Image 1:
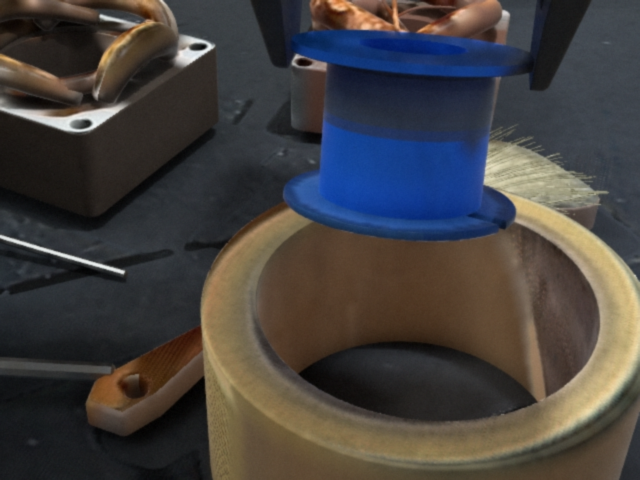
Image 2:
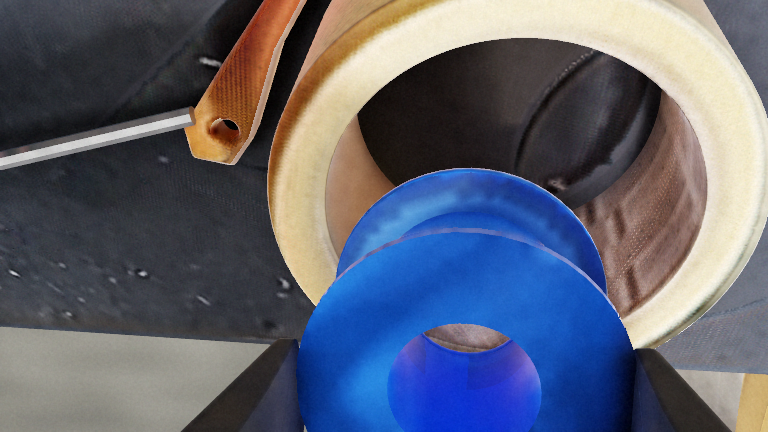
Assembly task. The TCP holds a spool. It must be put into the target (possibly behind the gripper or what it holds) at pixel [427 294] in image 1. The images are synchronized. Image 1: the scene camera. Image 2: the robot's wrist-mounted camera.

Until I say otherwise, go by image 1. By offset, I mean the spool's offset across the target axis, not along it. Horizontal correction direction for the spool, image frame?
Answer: right

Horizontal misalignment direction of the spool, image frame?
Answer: left

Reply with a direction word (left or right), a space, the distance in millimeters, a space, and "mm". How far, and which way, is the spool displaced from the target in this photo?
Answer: left 9 mm

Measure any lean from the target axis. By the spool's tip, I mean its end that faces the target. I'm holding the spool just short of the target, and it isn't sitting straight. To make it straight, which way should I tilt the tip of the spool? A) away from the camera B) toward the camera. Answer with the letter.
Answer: A
